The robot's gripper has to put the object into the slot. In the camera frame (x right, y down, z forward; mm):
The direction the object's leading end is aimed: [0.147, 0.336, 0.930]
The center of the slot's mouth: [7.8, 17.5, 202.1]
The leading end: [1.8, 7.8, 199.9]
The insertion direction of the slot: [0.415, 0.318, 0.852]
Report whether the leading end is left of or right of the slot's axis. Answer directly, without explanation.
Left
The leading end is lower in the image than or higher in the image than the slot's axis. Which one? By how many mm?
Higher, 8.3 mm
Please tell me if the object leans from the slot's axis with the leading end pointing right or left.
Left
